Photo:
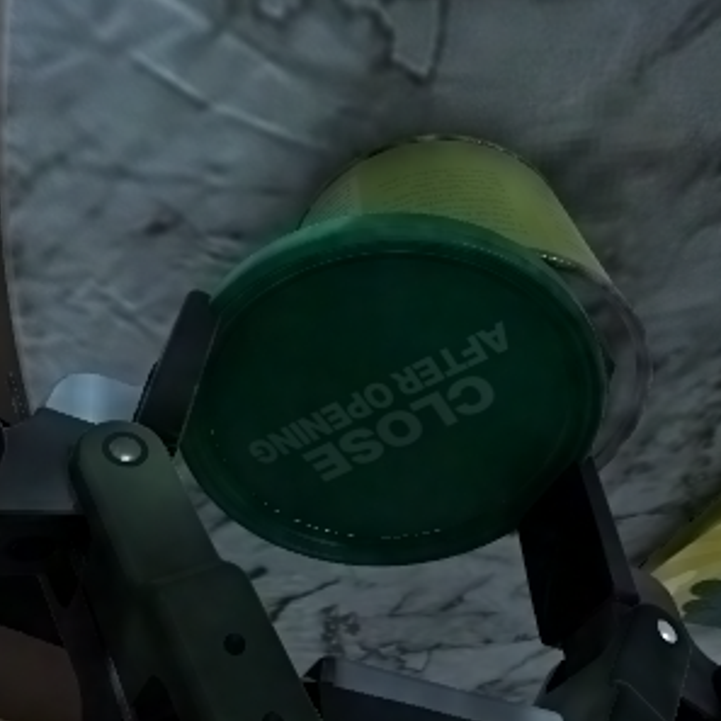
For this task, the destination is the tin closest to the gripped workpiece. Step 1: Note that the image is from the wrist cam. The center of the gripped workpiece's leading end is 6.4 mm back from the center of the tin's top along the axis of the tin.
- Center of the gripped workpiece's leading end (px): [388, 406]
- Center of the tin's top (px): [468, 414]
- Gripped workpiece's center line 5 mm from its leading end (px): [389, 422]
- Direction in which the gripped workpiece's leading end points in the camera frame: [-0.04, -0.57, 0.82]
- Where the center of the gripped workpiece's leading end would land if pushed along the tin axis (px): [386, 386]
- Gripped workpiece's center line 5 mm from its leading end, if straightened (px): [391, 423]
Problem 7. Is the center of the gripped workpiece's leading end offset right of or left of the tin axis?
Left
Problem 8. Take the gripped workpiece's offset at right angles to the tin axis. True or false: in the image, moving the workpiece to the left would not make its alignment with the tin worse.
False
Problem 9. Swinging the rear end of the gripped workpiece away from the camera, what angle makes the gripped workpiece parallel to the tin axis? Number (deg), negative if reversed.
4
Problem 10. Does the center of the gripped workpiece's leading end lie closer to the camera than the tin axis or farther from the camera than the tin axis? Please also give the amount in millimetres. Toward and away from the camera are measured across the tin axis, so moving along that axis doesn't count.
Closer, 13.1 mm
